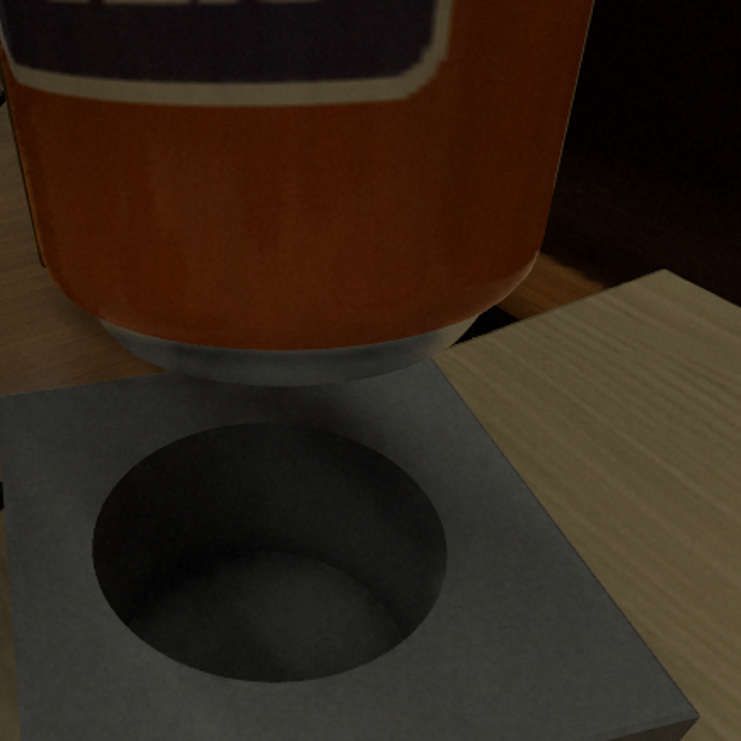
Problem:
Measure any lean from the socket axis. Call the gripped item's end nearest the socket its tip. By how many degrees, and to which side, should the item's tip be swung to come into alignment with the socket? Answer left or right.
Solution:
2 degrees, left
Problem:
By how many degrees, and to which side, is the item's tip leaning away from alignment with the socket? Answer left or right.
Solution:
2 degrees, right
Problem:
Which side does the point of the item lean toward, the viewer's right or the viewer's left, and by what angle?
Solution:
The viewer's right, 2°
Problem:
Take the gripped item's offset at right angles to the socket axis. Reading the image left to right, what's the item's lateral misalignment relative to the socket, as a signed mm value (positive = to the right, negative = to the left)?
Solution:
+0.9 mm
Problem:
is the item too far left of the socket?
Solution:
no
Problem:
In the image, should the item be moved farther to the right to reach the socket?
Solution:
No
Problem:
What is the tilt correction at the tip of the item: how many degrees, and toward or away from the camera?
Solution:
7° away from the camera
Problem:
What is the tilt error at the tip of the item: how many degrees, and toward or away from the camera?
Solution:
7° toward the camera
